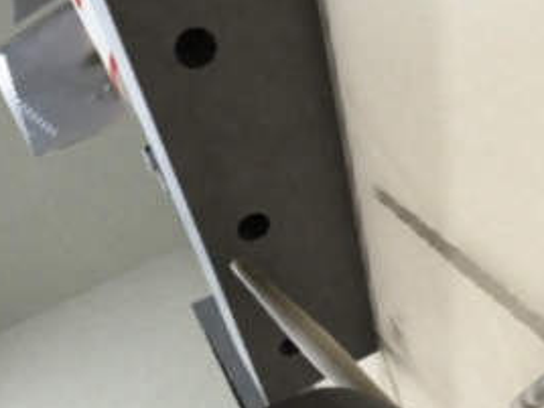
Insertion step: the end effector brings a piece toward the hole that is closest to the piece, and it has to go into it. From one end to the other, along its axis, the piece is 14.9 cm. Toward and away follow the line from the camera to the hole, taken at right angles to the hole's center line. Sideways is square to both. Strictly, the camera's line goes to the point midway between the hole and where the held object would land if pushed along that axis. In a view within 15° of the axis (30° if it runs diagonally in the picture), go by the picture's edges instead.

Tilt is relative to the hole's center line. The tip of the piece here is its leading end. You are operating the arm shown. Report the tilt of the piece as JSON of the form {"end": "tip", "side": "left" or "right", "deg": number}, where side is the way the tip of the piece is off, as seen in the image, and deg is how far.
{"end": "tip", "side": "left", "deg": 7}

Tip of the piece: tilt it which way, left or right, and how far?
7° to the right

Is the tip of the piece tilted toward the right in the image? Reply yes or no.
no

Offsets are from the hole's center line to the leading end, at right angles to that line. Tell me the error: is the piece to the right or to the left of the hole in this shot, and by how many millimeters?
To the left, 8.6 millimeters

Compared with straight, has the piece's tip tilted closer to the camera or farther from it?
Farther from the camera.
